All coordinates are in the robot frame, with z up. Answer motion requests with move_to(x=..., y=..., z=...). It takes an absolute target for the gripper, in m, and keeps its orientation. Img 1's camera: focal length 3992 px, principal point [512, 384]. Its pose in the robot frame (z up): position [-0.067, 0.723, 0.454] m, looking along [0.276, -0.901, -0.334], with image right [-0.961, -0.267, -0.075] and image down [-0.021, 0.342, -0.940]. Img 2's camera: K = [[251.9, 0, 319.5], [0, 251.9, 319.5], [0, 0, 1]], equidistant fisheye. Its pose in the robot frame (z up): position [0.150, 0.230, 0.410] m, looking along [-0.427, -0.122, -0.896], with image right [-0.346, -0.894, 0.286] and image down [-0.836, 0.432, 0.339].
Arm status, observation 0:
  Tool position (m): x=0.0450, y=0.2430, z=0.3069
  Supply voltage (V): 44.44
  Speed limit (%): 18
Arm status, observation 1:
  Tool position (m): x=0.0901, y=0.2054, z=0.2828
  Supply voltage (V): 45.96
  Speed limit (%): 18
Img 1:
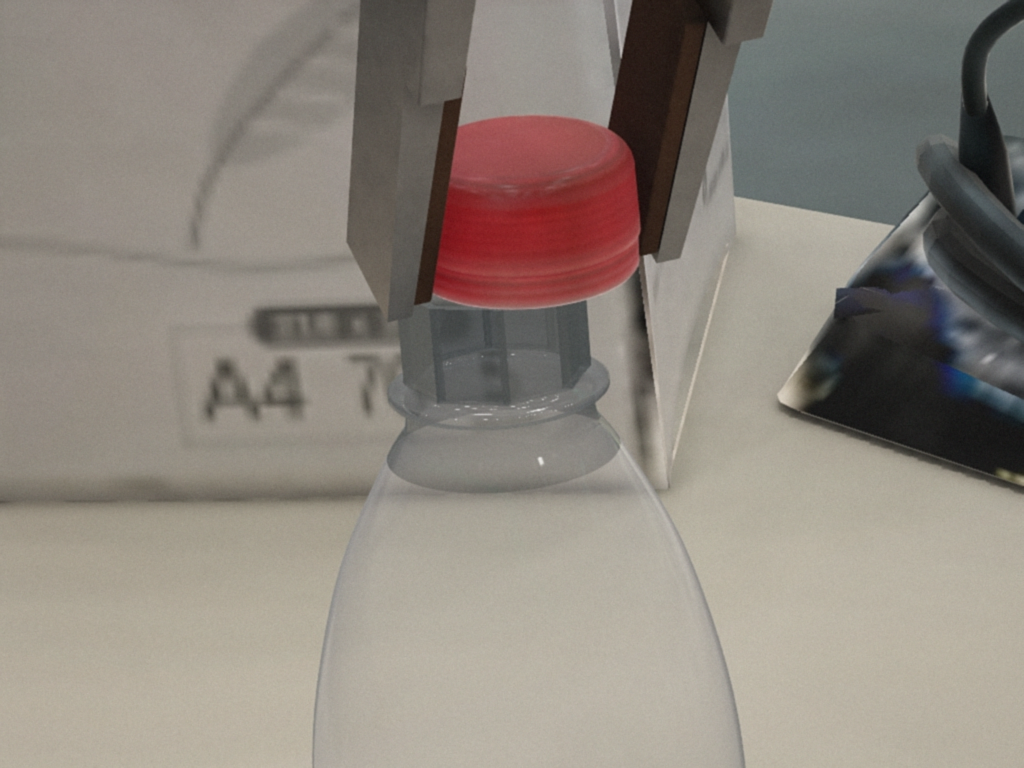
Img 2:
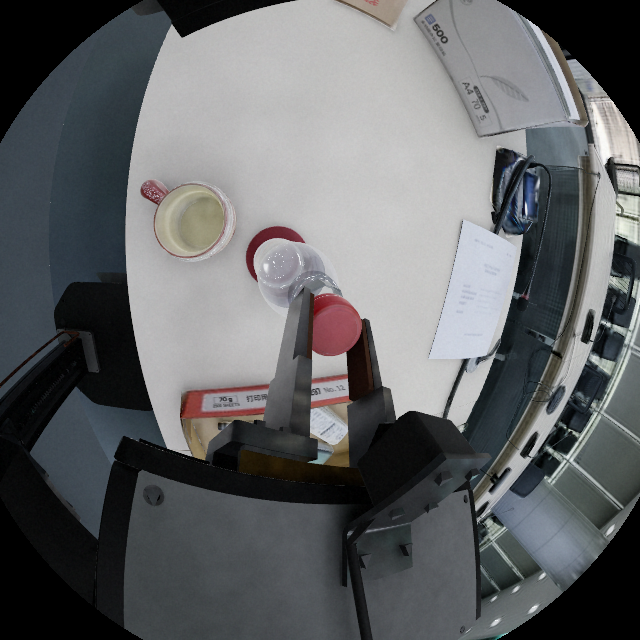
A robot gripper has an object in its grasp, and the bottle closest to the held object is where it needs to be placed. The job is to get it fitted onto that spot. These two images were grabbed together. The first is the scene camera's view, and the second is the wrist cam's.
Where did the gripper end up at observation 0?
x=0.0450, y=0.2430, z=0.3069

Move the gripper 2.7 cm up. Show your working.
Now at x=0.0901, y=0.2054, z=0.2828
Move by x=0.0000, y=0.0000, z=0.0270
x: 0.0901 + 0.0000 = 0.0901
y: 0.2054 + 0.0000 = 0.2054
z: 0.2828 + 0.0270 = 0.3098
Final answer: move_to(x=0.0901, y=0.2054, z=0.3098)

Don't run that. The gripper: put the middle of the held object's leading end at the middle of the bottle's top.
move_to(x=0.0964, y=0.2033, z=0.2799)
